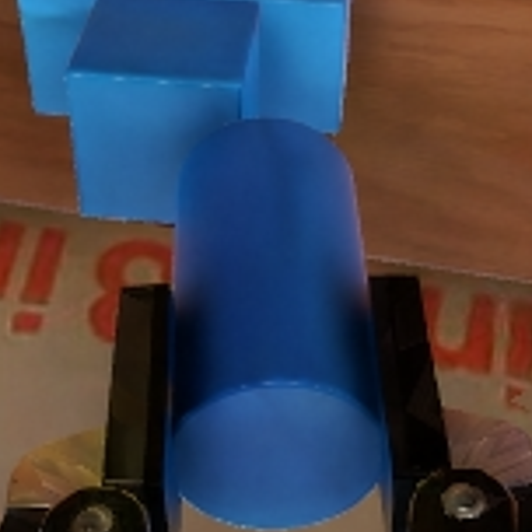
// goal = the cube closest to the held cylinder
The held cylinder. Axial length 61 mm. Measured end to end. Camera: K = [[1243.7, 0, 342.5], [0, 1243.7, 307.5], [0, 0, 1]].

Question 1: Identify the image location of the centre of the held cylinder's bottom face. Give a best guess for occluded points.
(265, 190)
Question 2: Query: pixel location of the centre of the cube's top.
(156, 155)
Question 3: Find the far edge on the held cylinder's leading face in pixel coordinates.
(248, 257)
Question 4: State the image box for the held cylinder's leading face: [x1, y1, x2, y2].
[176, 115, 354, 258]
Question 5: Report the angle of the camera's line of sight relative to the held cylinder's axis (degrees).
35.8
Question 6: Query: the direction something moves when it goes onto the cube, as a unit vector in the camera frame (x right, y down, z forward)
[0.06, -0.67, 0.74]
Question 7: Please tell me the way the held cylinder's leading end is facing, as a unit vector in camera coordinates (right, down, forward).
[-0.07, -0.66, 0.75]
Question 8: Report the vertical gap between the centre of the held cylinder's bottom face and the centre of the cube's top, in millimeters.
4.0
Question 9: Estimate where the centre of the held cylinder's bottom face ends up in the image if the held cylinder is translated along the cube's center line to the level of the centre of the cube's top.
(268, 176)
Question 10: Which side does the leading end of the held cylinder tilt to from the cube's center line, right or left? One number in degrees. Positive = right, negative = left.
-7.0
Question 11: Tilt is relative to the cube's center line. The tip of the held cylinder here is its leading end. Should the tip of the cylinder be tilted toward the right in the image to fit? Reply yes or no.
yes
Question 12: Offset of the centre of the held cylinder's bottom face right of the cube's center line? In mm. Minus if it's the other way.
+19.2
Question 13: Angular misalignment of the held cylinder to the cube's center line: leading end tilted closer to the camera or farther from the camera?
farther
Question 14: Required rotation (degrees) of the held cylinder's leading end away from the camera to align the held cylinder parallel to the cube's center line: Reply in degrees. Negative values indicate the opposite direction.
-2.7
